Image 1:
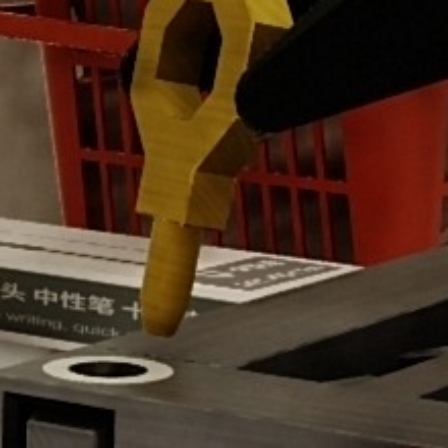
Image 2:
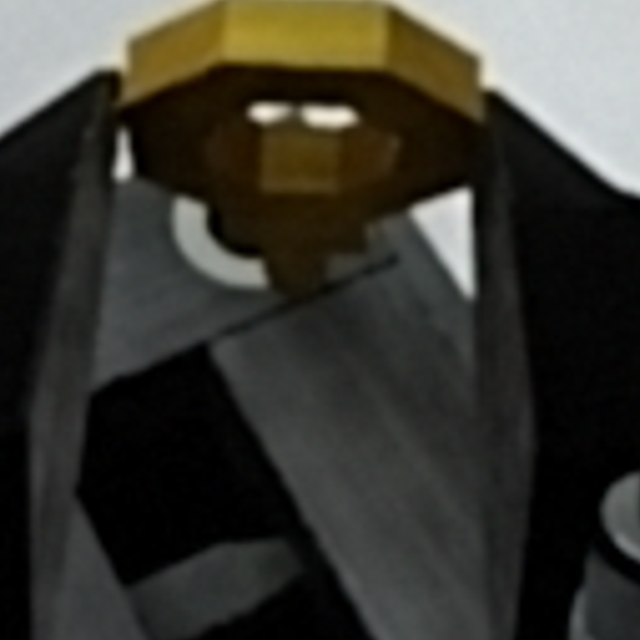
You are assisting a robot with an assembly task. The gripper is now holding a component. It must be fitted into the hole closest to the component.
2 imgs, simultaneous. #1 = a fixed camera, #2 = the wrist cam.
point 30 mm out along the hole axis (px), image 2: (257, 5)
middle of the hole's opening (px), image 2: (254, 218)
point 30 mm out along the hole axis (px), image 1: (114, 110)
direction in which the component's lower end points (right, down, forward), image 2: [-0.04, 0.41, 0.91]
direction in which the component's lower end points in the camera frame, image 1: [-0.19, 0.98, 0.04]
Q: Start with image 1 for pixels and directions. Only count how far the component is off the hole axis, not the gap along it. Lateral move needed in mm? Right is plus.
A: -5.7 mm
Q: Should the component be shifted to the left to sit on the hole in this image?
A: Yes
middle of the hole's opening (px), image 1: (108, 369)
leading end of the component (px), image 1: (158, 334)
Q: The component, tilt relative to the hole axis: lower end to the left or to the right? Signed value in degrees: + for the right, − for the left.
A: -9
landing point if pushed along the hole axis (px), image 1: (157, 357)
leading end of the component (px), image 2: (294, 281)
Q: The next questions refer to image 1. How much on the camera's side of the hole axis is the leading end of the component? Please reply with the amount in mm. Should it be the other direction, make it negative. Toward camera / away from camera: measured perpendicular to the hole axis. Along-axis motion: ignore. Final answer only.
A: -7.5
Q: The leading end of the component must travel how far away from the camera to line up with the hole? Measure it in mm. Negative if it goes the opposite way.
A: -7.5
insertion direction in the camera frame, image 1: [-0.02, 0.99, 0.12]
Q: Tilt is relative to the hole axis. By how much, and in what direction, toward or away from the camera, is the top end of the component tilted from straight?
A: 5° away from the camera
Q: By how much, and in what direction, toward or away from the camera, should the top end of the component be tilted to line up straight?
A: 5° toward the camera
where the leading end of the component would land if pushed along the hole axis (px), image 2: (293, 298)
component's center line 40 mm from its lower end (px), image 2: (303, 67)
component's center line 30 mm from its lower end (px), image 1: (205, 84)
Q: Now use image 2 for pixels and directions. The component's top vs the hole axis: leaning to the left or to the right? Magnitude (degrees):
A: 0 deg
